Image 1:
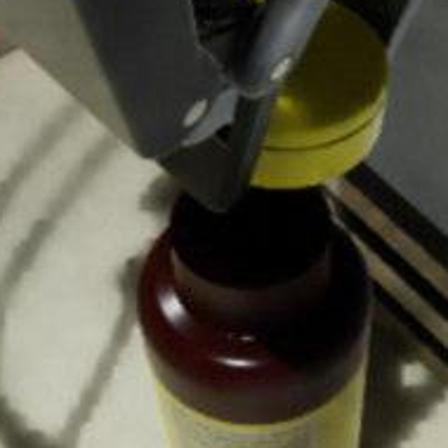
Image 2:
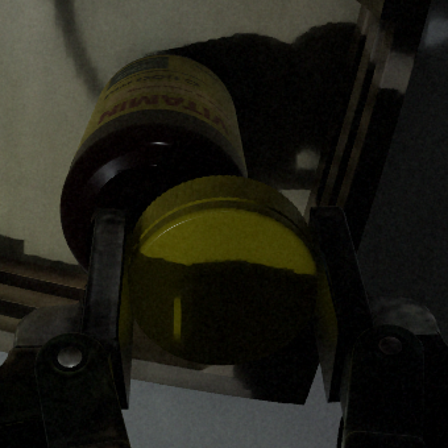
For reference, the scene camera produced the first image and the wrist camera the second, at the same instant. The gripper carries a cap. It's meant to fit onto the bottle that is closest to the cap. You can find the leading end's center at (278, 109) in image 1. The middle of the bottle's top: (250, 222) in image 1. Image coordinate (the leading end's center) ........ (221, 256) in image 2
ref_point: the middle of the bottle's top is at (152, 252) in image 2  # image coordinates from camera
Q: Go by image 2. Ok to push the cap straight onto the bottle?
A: No. Swing the cap's rear end 5° toward the viewer, pivoting on its leading end. Move the cap 15.6 mm to the left and 6.5 mm away from the viewer. Then slide it straight on.

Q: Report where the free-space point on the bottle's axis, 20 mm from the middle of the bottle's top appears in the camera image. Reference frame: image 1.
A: (247, 148)

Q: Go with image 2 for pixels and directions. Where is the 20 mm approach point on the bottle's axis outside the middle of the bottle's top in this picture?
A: (148, 293)

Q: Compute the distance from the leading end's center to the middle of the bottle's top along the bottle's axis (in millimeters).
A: 14.6

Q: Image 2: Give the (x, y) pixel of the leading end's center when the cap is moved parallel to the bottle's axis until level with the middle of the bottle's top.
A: (218, 228)

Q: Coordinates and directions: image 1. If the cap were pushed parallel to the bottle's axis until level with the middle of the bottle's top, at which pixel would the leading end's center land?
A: (278, 162)

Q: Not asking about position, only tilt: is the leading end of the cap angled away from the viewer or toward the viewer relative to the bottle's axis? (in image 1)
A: Away

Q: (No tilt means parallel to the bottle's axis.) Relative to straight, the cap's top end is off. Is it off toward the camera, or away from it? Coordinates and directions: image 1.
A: toward
